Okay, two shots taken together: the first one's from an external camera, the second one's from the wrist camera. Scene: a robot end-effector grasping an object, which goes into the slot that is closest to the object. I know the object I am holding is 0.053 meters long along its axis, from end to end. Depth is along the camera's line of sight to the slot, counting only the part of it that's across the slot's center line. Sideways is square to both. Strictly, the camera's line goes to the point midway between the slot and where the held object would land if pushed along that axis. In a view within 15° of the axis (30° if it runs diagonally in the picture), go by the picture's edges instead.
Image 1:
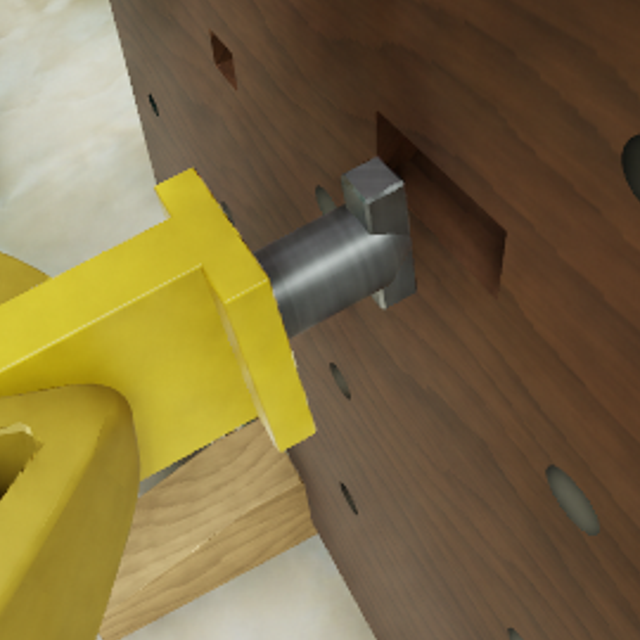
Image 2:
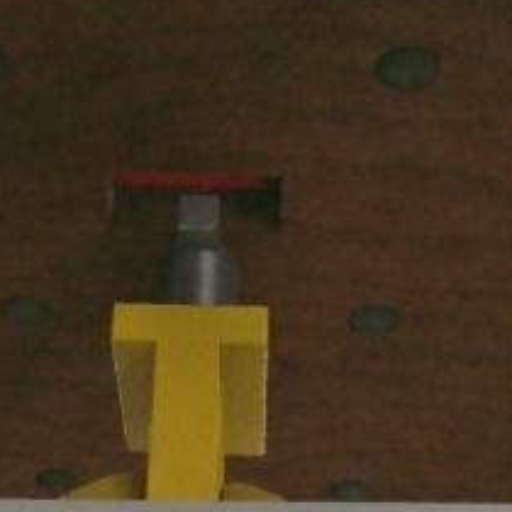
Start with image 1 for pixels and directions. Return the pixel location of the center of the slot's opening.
[434, 199]
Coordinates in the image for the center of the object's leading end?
[399, 226]
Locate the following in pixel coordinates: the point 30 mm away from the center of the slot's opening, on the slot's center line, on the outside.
[136, 334]
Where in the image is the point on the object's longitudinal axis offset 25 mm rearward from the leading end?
[154, 357]
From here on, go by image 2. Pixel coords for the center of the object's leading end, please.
[200, 237]
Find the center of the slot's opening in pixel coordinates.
[194, 202]
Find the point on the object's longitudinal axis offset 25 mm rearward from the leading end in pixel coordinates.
[189, 461]
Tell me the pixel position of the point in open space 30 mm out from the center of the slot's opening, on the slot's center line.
[178, 453]
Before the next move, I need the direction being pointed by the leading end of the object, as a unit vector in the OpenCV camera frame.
[0.06, -0.87, 0.48]
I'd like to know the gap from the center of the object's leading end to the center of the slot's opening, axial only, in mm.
4 mm
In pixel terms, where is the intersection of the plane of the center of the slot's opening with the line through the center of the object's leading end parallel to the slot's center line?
[202, 205]
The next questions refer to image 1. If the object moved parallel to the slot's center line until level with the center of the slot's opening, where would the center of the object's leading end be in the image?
[439, 207]
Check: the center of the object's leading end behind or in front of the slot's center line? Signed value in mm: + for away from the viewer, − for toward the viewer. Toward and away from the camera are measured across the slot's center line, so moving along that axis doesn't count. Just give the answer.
0
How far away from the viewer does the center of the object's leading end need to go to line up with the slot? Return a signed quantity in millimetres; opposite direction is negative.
0
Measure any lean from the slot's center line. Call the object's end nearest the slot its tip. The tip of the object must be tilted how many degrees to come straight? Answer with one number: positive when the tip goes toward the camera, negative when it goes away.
-4°
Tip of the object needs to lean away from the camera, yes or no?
Yes
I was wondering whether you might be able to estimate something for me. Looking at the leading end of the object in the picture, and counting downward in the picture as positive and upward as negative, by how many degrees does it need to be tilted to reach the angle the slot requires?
+3°
